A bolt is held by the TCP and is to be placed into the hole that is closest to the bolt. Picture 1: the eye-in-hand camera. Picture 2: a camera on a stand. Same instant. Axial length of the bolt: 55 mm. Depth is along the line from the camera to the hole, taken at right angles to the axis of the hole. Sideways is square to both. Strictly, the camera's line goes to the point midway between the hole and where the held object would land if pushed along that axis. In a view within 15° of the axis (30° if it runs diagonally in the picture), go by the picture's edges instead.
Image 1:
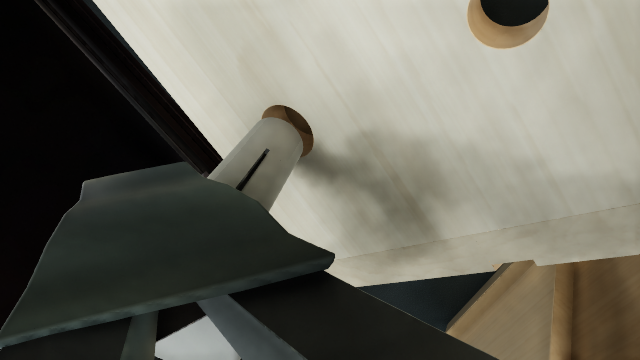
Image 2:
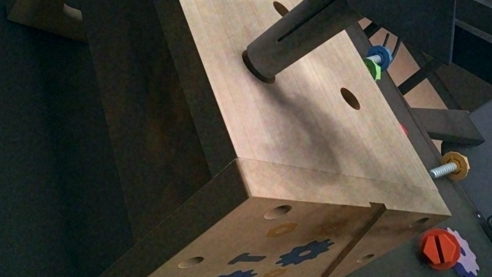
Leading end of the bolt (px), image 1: (278, 140)
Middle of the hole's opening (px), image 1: (286, 132)
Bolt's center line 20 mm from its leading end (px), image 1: (244, 187)
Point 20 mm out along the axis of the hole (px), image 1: (243, 175)
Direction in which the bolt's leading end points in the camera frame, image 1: [0.32, -0.61, 0.72]
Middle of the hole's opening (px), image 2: (259, 66)
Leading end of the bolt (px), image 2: (259, 61)
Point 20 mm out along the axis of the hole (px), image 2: (296, 29)
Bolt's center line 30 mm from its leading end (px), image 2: (326, 12)
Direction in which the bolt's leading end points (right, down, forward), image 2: [-0.73, 0.48, 0.49]
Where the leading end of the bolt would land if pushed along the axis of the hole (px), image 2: (255, 65)
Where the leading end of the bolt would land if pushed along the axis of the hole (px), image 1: (282, 135)

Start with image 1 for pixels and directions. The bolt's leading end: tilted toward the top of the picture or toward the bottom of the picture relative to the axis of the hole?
Up

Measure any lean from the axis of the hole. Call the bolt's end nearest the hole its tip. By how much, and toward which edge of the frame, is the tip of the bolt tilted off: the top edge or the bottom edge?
6° toward the top edge

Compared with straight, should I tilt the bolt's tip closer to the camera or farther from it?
Closer to the camera.

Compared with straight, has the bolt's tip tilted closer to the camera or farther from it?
Farther from the camera.

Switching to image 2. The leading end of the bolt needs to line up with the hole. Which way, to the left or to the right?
Right

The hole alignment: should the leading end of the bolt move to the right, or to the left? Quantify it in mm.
Right, 1.1 mm
